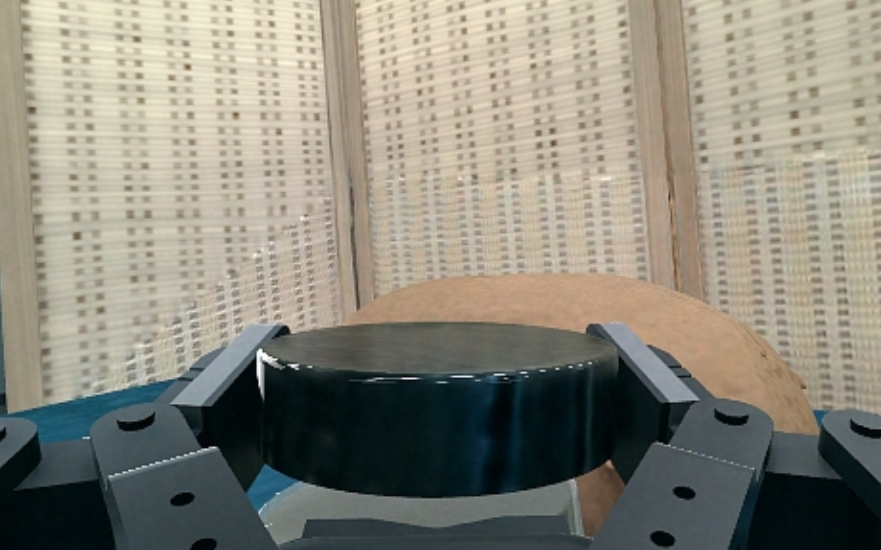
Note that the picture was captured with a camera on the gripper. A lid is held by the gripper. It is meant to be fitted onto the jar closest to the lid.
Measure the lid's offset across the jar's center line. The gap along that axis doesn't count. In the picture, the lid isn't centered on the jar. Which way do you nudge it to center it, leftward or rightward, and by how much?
Leftward, 4.8 mm
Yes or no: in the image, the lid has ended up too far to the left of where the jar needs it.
No
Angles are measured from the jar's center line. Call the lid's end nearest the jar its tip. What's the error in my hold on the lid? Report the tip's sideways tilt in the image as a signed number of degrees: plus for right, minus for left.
-5.3°
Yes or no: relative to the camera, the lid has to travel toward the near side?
Yes
